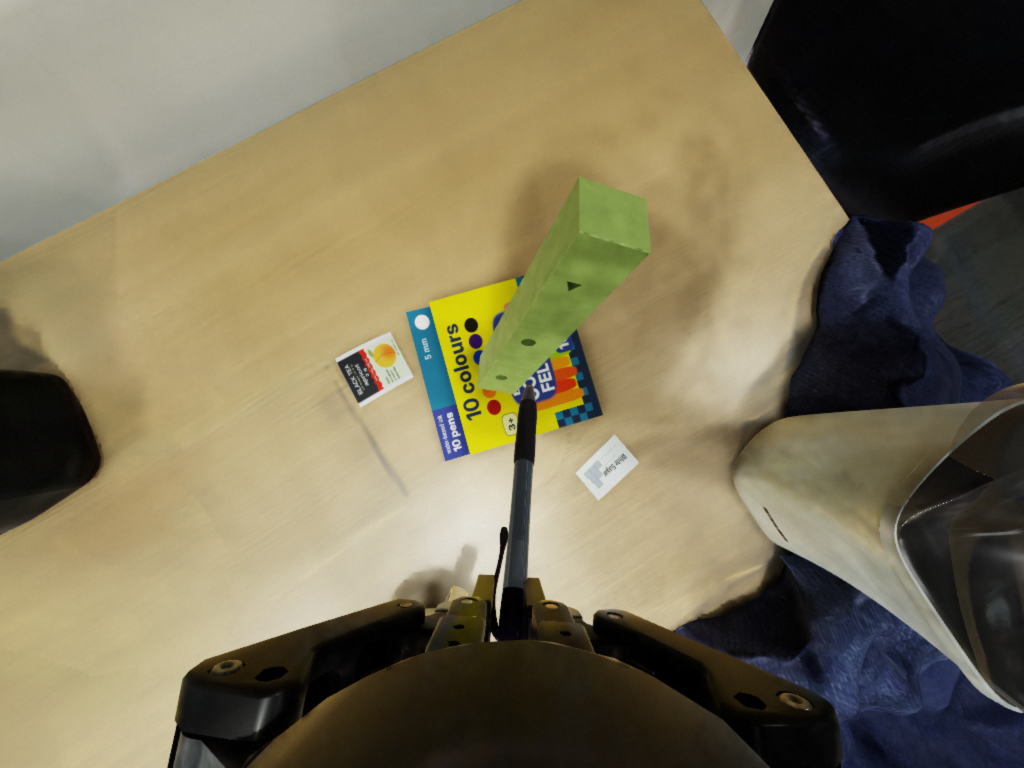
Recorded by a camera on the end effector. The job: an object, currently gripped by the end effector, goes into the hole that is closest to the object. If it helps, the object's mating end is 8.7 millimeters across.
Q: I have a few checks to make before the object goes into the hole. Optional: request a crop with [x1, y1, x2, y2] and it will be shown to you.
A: [480, 310, 640, 470]
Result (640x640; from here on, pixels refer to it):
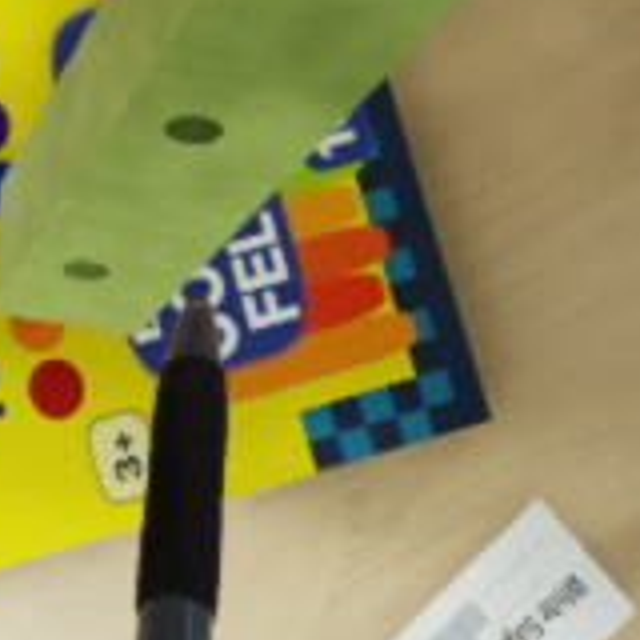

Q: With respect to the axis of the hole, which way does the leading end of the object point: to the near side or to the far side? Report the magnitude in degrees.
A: 18.3 degrees to the far side

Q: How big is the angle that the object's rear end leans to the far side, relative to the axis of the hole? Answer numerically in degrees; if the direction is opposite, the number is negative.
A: -18.3

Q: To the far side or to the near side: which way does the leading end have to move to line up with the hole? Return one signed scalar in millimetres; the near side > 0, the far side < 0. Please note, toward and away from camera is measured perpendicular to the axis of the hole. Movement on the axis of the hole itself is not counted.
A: -5.6

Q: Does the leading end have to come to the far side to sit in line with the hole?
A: Yes
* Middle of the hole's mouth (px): (193, 130)
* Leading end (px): (198, 302)
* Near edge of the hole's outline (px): (194, 116)
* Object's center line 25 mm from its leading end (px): (187, 437)
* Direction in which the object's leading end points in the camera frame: [0.09, -0.76, 0.64]
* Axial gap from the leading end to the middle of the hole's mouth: 32.4 mm
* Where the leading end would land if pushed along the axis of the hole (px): (207, 114)
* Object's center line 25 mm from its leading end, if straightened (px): (190, 460)
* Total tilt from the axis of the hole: 18.3 degrees
